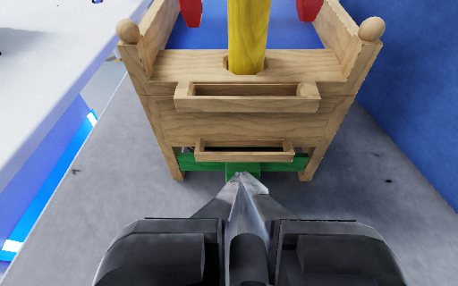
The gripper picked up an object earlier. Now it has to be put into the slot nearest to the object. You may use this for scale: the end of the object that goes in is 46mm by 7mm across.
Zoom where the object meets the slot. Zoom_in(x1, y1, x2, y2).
zoom_in(150, 0, 390, 240)
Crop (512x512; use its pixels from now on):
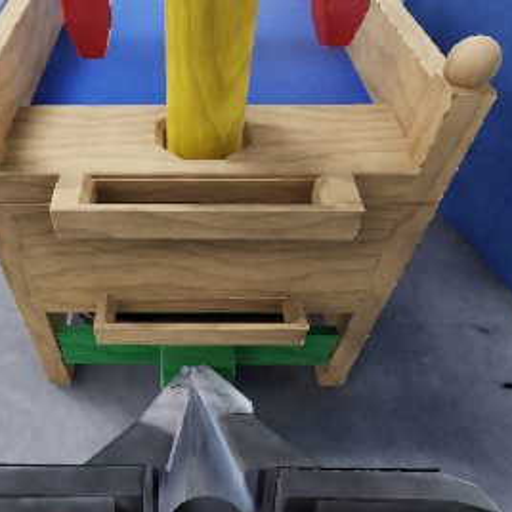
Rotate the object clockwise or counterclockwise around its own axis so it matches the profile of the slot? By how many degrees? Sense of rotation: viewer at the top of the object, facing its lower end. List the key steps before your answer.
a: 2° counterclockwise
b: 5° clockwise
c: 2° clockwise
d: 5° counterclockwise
Across its lower end, its midline runs from (78, 58) to (348, 45)
Matched to the slot, that would run from (80, 57) to (352, 46)
So it's rolled about 5° counterclockwise
Answer: b
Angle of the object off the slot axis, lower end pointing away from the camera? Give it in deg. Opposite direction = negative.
-17
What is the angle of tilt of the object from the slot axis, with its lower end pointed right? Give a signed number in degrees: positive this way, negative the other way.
3
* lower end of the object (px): (214, 51)
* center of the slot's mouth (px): (205, 187)
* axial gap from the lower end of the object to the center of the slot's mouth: 26.4 mm
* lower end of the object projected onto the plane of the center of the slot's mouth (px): (206, 187)
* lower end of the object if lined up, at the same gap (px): (212, 52)
